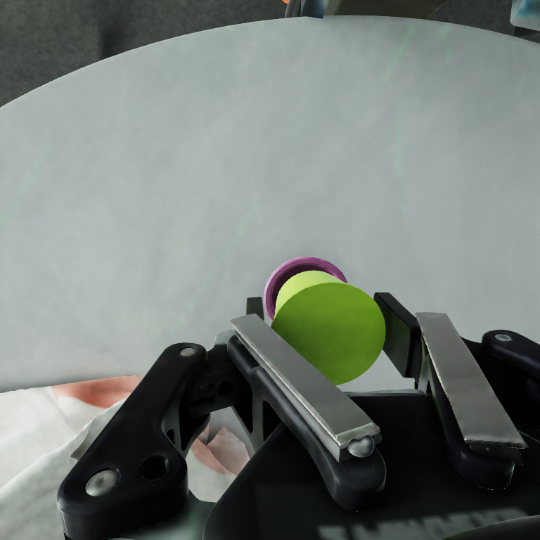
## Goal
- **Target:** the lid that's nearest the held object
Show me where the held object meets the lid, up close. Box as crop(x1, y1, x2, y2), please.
crop(250, 230, 400, 380)
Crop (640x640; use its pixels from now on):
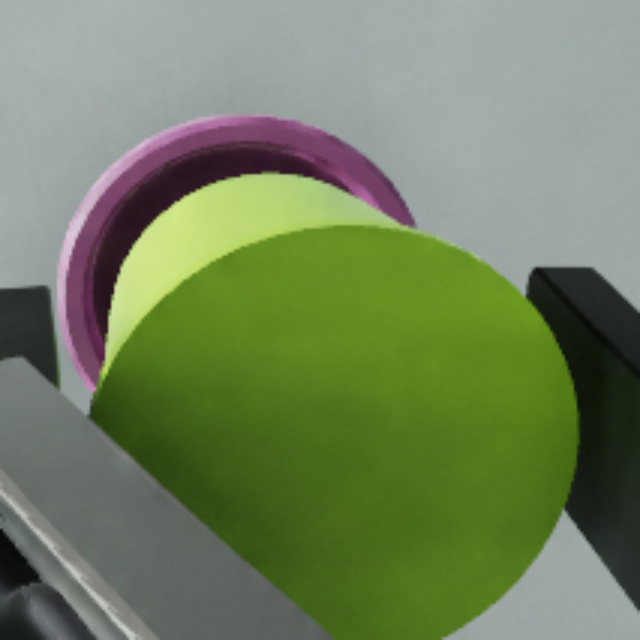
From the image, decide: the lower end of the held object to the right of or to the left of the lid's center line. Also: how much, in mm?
1.2 mm left
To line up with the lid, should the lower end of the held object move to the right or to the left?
Right
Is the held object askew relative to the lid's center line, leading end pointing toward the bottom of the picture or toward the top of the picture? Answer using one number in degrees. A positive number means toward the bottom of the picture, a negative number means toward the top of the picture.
-3
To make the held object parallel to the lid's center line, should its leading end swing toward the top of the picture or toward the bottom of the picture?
Down
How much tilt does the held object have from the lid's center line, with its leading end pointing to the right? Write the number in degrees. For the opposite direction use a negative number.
0
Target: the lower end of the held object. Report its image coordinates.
[261, 311]
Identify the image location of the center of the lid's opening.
[244, 291]
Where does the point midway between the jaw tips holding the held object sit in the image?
[278, 348]
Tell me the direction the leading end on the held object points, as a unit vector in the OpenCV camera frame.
[-0.07, -0.19, 0.98]
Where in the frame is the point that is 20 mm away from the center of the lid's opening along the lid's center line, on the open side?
[272, 326]
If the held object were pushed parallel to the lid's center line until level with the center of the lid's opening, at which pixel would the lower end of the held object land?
[236, 280]
